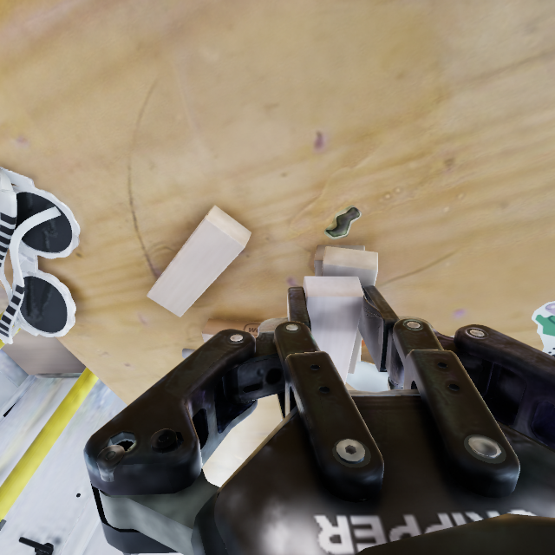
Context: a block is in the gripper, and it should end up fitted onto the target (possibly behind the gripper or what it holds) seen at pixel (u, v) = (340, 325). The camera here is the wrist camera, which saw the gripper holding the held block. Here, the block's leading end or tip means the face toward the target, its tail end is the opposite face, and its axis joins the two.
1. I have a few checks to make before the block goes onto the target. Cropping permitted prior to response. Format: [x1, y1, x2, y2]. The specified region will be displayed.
[230, 180, 440, 390]
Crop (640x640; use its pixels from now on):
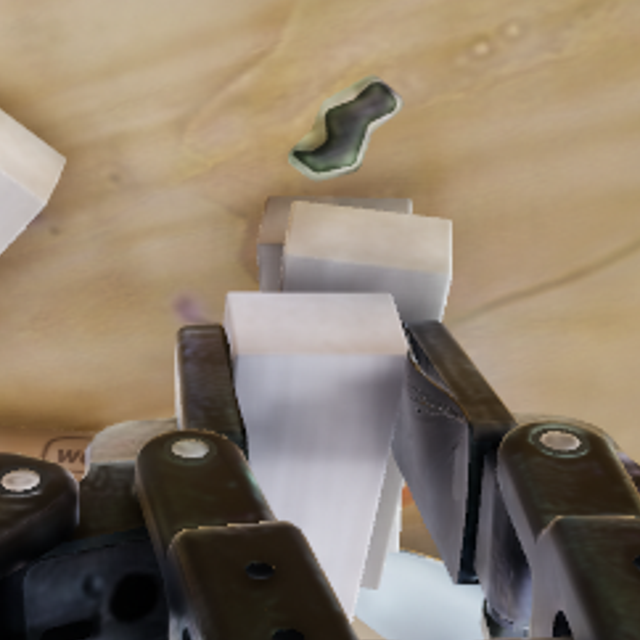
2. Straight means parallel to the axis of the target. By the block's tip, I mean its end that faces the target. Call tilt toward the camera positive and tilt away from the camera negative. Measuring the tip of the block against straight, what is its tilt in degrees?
-2°
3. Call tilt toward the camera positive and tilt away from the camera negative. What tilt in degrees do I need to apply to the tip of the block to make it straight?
+2°
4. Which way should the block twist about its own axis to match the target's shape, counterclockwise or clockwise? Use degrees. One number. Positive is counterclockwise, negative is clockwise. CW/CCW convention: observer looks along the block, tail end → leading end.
1
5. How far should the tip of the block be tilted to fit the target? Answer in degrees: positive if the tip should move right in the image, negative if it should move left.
+13°
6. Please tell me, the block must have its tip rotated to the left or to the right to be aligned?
To the right.
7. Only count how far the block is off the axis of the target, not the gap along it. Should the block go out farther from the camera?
No
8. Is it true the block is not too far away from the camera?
No
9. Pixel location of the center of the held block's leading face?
(283, 470)
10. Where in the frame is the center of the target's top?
(336, 443)
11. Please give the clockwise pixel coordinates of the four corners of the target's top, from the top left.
(280, 251), (455, 273), (380, 593), (246, 571)
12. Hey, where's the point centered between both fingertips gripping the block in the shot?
(303, 383)
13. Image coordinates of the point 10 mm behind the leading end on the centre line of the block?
(290, 516)
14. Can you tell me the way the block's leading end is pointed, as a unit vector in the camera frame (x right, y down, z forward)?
[-0.03, -0.61, 0.79]
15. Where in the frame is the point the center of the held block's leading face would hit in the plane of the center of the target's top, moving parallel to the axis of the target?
(285, 451)
